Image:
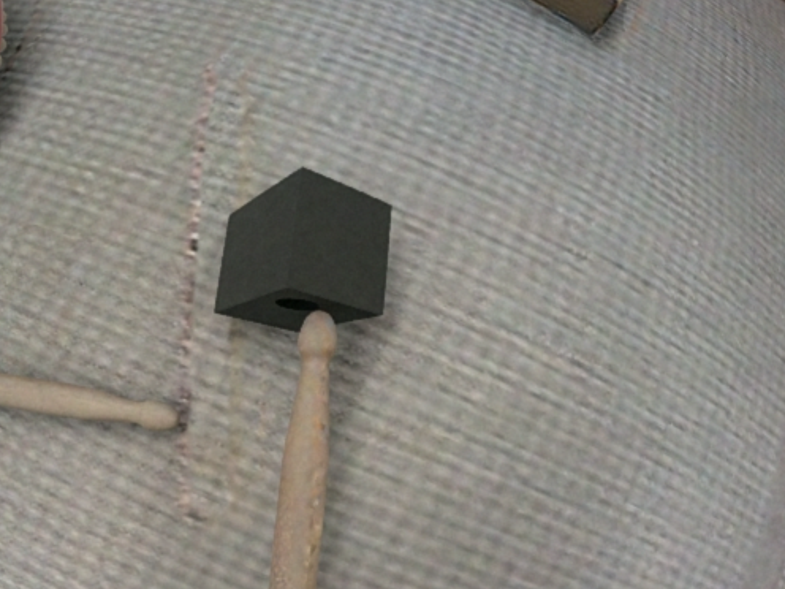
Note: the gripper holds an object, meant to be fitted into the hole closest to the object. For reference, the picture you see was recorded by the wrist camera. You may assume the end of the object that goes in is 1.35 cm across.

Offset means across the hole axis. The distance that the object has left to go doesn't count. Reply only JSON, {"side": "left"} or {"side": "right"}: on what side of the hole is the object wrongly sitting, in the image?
{"side": "right"}

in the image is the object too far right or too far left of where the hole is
too far right

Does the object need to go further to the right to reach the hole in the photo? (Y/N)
N

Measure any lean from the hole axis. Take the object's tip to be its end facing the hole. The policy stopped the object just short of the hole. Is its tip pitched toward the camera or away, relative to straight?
Its tip is pitched away from the camera.

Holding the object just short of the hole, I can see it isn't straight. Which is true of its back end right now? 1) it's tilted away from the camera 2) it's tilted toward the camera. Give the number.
2

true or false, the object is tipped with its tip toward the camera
false
